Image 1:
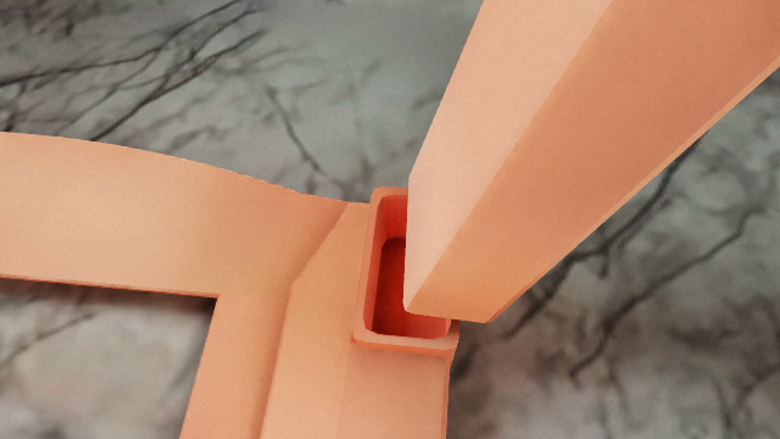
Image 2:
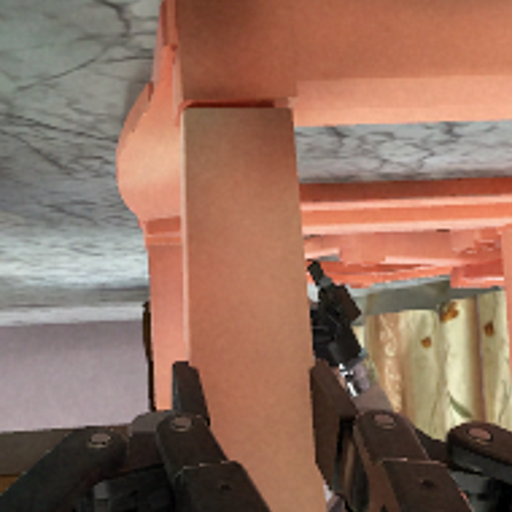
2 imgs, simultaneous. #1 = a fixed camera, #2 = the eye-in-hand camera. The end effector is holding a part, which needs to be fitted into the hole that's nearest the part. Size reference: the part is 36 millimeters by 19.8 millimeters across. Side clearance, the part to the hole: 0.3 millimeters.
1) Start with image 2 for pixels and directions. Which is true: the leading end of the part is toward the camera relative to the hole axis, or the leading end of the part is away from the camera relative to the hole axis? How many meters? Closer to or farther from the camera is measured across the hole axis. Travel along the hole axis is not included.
toward, 0.0084 m
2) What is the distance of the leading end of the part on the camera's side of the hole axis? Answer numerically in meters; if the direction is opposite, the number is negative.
0.0084
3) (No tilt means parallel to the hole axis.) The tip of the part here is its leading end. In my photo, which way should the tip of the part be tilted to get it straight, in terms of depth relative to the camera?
Toward the camera
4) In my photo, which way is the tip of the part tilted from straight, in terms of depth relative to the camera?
Away from the camera
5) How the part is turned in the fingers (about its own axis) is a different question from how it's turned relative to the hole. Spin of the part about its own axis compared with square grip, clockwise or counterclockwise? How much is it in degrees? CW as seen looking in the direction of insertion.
counterclockwise, 1°
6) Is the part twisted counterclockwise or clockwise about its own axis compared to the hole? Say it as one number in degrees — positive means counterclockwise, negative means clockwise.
3
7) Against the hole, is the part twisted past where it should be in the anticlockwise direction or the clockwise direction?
anticlockwise
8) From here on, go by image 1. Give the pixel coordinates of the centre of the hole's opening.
(412, 261)
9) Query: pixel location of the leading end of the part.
(448, 242)
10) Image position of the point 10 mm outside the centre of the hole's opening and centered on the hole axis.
(412, 243)
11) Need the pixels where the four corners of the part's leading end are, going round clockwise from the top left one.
(409, 170), (487, 183), (493, 324), (402, 312)
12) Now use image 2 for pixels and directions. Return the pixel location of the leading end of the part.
(233, 126)
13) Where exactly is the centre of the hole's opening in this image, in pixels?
(233, 113)
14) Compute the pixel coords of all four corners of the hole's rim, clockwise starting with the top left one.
(185, 102), (293, 99), (277, 123), (179, 126)
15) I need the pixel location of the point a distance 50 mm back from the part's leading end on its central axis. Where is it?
(241, 265)
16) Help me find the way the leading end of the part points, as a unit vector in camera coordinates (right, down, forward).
[-0.01, -0.97, 0.26]
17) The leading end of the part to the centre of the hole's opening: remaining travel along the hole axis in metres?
0.0079 m
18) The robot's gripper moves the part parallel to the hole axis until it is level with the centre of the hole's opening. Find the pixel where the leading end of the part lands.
(232, 103)
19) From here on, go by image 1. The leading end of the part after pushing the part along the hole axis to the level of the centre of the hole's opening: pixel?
(446, 256)
